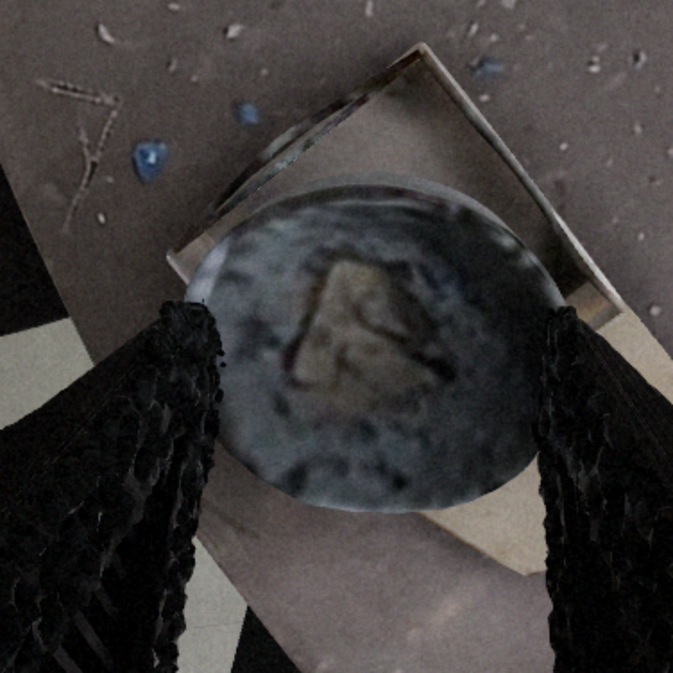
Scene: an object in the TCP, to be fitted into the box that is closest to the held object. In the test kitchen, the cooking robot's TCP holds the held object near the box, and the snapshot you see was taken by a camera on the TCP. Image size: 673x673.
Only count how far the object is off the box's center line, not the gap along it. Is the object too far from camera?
Yes
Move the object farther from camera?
No
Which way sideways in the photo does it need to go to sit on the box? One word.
right
